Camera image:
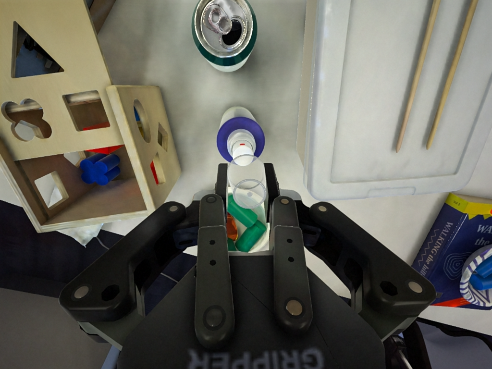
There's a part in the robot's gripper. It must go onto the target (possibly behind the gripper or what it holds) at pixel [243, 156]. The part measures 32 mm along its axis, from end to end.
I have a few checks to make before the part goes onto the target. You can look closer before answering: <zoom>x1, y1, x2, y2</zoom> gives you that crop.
<zoom>190, 120, 290, 220</zoom>
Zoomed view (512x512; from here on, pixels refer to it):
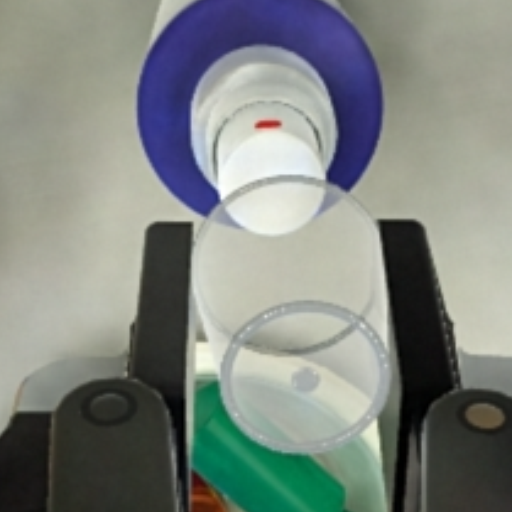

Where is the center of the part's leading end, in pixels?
[288, 267]

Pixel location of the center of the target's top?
[272, 184]

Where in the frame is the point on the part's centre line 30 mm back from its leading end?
[304, 375]

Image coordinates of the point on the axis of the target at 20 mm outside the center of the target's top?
[278, 222]

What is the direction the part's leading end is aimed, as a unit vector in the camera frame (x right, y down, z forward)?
[-0.06, -0.44, 0.89]

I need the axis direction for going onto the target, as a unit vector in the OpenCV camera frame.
[-0.06, -0.39, 0.92]

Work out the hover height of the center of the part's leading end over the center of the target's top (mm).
38.6 mm

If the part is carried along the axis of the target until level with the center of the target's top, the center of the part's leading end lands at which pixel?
[274, 186]

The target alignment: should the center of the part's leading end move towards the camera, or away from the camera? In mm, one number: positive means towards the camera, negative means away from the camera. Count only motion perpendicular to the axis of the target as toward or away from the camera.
+0.3

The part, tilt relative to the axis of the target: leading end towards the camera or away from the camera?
Towards

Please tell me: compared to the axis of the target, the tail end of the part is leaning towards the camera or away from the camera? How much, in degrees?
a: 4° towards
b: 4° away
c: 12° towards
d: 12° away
b
